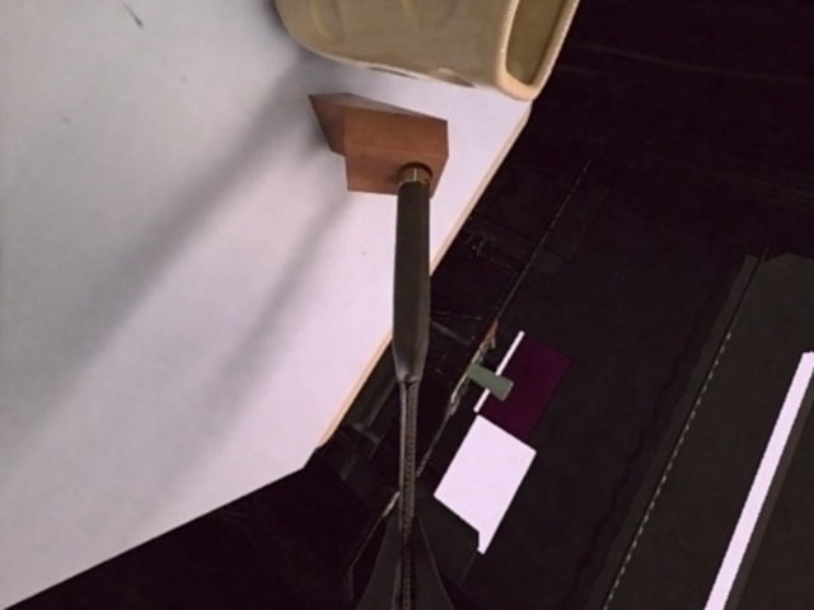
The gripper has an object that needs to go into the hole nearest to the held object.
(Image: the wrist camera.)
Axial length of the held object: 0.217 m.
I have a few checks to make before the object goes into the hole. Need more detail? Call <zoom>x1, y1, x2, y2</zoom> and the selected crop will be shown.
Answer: <zoom>310, 140, 490, 320</zoom>
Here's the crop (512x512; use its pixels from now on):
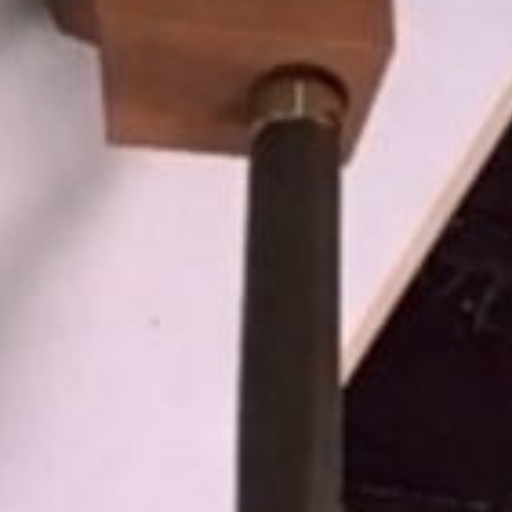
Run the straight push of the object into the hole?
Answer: Yes. It's lined up and straight, so guide it straight in.
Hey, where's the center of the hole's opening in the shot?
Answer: (297, 100)
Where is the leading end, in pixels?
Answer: (296, 105)
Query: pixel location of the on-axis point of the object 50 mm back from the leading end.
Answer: (297, 335)
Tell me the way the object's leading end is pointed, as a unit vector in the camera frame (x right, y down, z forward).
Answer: [0.00, -0.98, 0.21]
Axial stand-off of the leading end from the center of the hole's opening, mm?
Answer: 1 mm
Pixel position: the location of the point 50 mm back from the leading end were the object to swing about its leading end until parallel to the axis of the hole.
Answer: (298, 332)
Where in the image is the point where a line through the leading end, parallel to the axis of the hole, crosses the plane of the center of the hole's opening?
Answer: (296, 100)
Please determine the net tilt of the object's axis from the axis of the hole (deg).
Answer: 2°
